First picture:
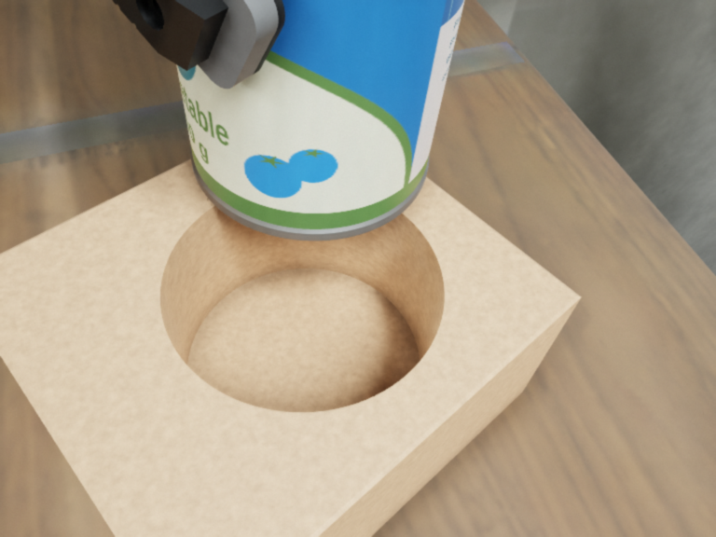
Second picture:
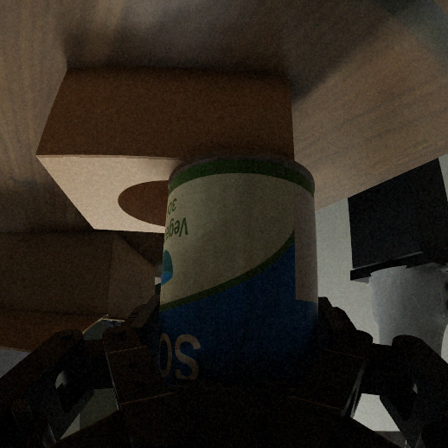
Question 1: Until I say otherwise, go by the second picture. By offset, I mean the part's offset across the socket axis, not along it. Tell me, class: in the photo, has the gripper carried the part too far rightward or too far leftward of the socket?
It has carried it too far rightward.
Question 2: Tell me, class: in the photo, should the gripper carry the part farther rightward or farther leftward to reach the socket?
It should carry it farther leftward.
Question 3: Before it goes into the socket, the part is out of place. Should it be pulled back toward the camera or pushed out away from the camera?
Pushed out
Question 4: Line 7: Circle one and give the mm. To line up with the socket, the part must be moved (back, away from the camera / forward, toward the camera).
Back, away from the camera, 32.8 mm
